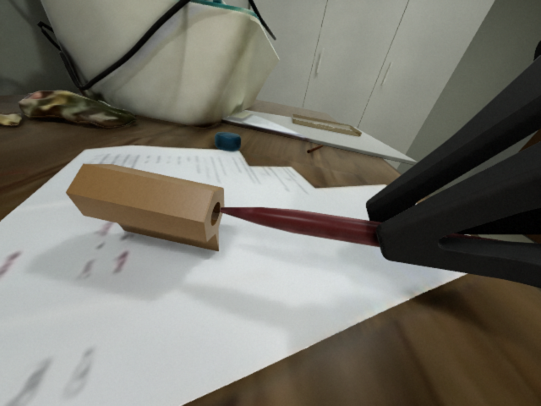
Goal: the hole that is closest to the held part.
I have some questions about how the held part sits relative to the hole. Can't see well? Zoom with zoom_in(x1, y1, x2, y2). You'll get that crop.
zoom_in(180, 140, 310, 270)
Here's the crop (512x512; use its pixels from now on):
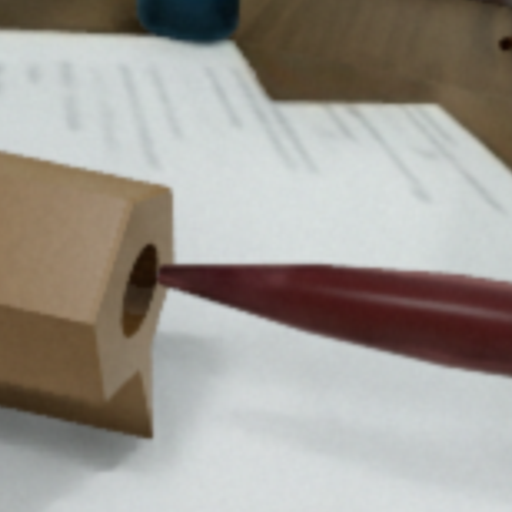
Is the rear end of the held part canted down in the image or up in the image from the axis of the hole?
Up
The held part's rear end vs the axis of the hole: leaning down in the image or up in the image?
Up
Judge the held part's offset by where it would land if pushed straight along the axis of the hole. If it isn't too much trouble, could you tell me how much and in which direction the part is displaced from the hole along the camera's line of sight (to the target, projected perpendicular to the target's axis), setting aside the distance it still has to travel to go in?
4.6 mm toward the camera
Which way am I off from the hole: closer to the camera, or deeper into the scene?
Closer to the camera.
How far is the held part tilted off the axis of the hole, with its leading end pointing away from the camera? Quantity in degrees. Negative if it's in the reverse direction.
4
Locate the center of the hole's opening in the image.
[140, 290]
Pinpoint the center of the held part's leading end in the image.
[155, 273]
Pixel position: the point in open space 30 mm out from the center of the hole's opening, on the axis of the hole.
[413, 349]
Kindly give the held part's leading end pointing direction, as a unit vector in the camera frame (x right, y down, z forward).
[-0.99, -0.15, 0.08]
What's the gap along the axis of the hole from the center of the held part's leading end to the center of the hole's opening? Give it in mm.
2.5 mm
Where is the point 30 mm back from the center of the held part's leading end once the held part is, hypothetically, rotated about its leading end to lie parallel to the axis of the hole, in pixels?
[444, 336]
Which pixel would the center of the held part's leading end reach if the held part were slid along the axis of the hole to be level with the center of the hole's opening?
[132, 268]
